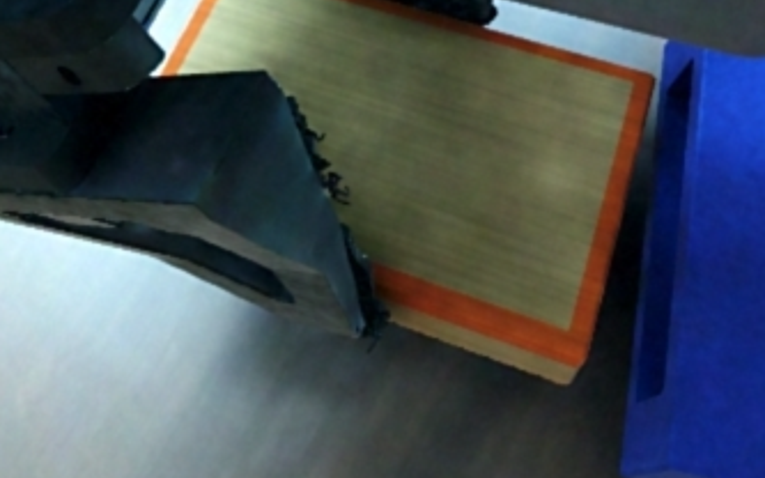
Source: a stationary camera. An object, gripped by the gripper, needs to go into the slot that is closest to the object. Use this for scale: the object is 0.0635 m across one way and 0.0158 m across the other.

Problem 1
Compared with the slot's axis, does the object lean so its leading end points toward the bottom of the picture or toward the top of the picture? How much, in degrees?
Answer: down, 6 degrees

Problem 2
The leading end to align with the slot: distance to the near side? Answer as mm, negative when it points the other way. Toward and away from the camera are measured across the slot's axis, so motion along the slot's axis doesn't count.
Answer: 2

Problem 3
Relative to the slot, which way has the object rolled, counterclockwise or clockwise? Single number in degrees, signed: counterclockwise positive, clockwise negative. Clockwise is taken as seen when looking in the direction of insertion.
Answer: 10

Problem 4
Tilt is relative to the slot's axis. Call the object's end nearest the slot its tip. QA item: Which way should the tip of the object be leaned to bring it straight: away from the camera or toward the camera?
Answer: The tip should be leaned 7° away from the camera.

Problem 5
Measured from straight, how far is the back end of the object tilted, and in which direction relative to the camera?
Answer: 7°, away from the camera

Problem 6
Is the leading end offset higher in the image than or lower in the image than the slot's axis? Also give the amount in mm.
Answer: lower, 2 mm

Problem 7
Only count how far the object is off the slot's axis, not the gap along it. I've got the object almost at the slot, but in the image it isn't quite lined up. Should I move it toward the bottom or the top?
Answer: top
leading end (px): (615, 223)
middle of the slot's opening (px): (665, 225)
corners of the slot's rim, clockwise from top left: (694, 54), (663, 392), (634, 404), (666, 90)
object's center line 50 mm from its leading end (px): (368, 144)
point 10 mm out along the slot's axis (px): (611, 214)
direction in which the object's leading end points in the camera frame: [0.92, 0.29, -0.26]

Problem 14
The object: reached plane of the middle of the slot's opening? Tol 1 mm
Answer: no
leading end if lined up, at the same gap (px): (619, 216)
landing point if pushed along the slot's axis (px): (661, 233)
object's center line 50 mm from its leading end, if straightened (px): (359, 168)
